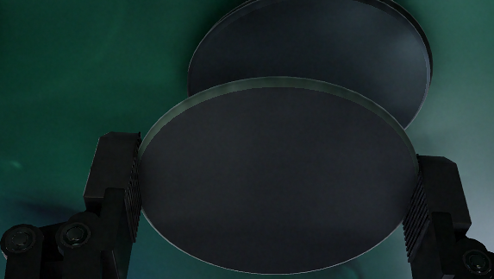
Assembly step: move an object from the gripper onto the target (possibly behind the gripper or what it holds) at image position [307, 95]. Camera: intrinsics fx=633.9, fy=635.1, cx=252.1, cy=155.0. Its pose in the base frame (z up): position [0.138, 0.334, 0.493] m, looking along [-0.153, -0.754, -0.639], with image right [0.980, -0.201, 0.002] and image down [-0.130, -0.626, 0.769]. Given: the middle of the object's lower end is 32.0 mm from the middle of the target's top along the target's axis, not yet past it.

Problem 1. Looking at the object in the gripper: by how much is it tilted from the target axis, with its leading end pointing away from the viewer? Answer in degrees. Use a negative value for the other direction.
+5.3
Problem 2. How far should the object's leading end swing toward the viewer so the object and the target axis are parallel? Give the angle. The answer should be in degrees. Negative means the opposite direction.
+5.3
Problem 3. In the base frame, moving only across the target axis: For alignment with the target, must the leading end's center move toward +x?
yes
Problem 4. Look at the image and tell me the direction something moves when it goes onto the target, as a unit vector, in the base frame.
[0.00, 0.00, -1.00]
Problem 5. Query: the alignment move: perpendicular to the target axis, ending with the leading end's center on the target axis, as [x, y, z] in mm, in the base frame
[8.6, -4.8, 0.0]
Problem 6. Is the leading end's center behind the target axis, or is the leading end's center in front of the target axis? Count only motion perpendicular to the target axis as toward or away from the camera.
in front
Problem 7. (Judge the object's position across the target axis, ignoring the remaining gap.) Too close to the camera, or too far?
Too close.
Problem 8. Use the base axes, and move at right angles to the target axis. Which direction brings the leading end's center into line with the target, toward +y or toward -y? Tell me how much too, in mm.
4.8 mm -y
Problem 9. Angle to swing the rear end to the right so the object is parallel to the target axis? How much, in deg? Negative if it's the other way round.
+0.5
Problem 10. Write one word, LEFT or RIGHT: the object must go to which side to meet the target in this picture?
RIGHT
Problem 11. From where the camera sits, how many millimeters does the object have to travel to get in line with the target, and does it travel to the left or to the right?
9.1 mm, to the right
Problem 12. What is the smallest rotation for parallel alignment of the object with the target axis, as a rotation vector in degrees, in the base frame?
[5, 0, 0]
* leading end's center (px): (275, 186)
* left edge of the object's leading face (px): (137, 193)
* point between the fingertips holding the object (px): (276, 161)
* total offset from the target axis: 9.9 mm
